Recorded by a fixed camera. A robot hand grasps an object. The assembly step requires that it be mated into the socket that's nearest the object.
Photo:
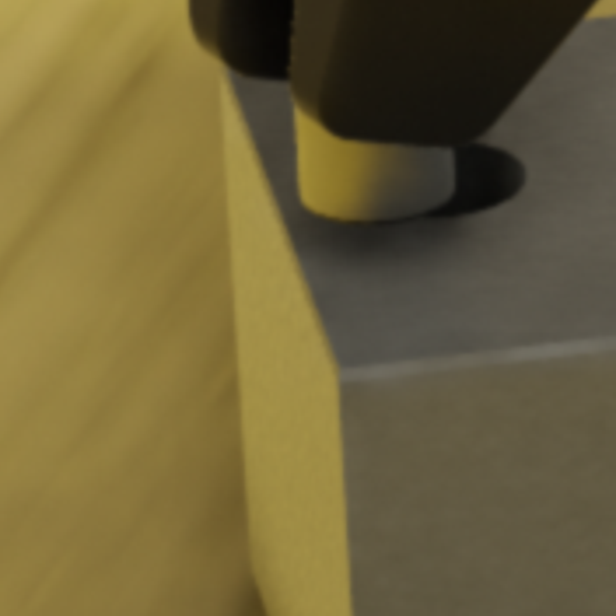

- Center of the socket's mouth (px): [435, 179]
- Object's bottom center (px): [377, 196]
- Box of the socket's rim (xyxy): [345, 140, 526, 217]
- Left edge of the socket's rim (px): [344, 184]
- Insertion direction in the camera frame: [0.06, 0.94, 0.35]
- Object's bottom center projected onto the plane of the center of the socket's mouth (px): [378, 213]

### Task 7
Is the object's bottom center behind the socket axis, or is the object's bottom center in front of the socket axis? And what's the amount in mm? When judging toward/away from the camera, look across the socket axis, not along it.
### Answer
In front, 4.1 mm
